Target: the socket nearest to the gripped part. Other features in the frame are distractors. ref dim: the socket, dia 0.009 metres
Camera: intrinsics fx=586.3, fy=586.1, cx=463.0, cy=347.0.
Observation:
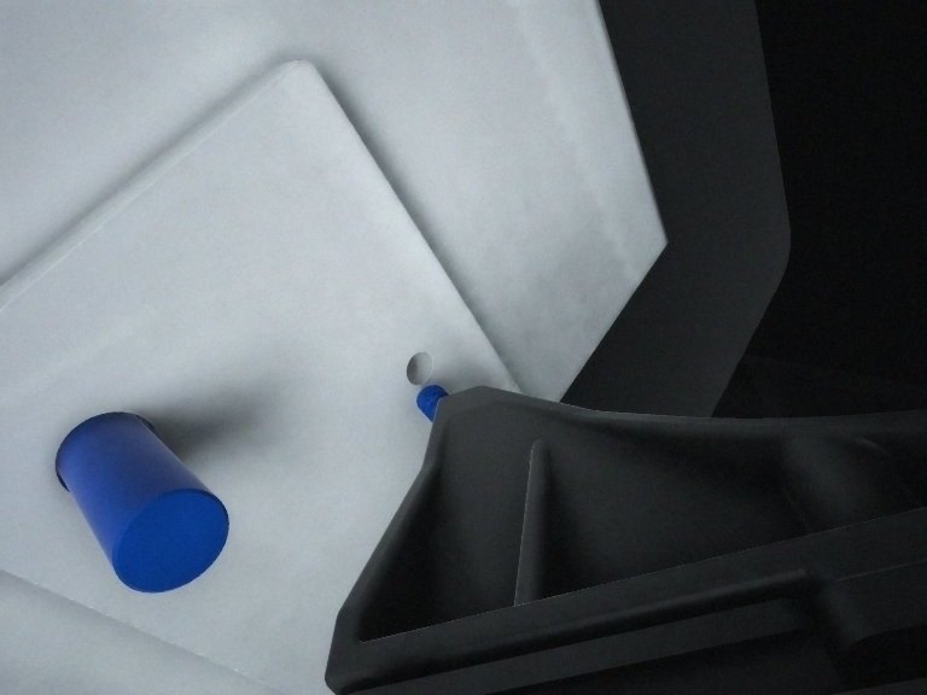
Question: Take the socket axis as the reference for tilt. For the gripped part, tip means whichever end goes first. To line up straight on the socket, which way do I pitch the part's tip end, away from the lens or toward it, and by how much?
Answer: Toward the lens, 10.7°
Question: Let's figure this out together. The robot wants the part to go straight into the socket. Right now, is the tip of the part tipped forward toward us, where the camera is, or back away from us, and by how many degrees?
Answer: Back away from us, 10.7 degrees.
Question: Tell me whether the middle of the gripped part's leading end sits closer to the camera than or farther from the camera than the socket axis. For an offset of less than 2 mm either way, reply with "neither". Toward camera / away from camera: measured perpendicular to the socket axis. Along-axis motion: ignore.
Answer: Farther
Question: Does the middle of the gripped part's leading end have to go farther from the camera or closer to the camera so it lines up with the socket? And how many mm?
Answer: 3.1 mm closer
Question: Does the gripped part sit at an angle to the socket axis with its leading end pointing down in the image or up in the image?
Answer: Up
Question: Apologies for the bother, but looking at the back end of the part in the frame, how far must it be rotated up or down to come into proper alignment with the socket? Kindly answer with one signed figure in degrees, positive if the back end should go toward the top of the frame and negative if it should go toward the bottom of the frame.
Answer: +12.9°
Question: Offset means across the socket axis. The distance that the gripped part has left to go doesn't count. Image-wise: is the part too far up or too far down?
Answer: Too far down
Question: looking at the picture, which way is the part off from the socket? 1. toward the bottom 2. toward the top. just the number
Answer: 1
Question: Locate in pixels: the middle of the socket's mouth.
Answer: (420, 368)
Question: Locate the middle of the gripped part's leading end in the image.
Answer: (430, 397)
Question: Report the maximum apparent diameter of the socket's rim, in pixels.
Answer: 34
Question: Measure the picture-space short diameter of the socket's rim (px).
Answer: 25
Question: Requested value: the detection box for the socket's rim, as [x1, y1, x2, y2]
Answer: [407, 352, 433, 384]
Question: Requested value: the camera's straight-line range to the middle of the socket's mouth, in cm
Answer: 15.8 cm
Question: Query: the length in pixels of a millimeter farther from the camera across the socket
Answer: 2.7
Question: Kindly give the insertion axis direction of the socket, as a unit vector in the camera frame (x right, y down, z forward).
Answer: [-0.68, -0.21, 0.70]
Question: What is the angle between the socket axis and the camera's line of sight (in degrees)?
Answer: 42.6
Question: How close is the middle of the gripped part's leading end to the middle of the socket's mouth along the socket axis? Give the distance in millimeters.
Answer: 4.5 mm
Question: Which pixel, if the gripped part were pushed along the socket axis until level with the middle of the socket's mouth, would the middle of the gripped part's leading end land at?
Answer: (419, 393)
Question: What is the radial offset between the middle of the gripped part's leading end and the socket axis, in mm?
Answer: 7.0
